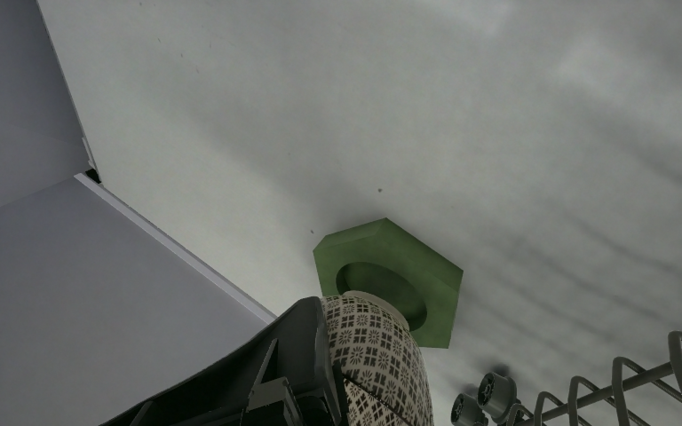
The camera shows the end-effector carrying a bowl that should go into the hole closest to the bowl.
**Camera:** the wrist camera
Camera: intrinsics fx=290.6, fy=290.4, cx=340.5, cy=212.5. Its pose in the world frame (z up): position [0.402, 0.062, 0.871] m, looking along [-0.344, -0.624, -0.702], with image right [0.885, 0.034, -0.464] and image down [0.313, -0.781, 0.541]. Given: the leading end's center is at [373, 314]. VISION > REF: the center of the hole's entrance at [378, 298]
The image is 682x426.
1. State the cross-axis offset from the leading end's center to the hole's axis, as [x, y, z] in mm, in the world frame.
[-3.7, -10.2, 0.0]
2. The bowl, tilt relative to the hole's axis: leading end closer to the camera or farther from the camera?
closer
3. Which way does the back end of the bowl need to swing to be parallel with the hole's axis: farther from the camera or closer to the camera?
closer
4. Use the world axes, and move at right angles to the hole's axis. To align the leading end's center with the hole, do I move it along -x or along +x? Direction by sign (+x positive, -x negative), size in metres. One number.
-0.0037
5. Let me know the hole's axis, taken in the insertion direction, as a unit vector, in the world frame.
[0.00, 0.00, -1.00]
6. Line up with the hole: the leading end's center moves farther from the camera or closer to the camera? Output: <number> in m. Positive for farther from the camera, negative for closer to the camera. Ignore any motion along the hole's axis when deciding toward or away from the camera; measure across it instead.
0.0107
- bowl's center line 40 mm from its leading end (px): [349, 366]
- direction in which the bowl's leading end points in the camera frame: [0.47, -0.62, 0.63]
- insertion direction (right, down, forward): [0.46, -0.54, 0.70]
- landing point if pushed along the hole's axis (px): [384, 293]
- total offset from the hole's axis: 0.0108 m
